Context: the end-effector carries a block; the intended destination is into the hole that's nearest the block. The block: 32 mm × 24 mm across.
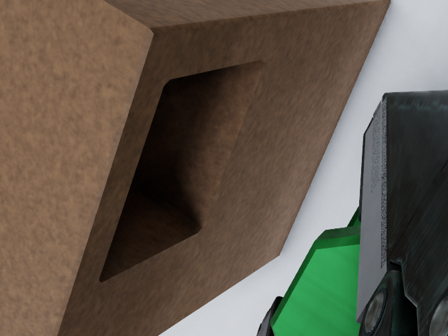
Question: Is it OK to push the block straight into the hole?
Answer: No. Tilt the block's tail end 7° to the near side, pivoting on its leading end. Twist it 4° clockwise, as seen from its tail end. Move the block 2.1 mm toward the bottom of the picture and 1.7 mm to the far side. Then guide it straight in.
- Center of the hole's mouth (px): [185, 167]
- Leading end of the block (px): [327, 244]
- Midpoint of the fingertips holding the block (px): [404, 265]
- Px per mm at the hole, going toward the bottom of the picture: 6.9
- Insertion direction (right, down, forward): [-0.80, -0.48, 0.35]
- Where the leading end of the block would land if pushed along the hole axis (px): [189, 152]
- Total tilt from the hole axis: 7°
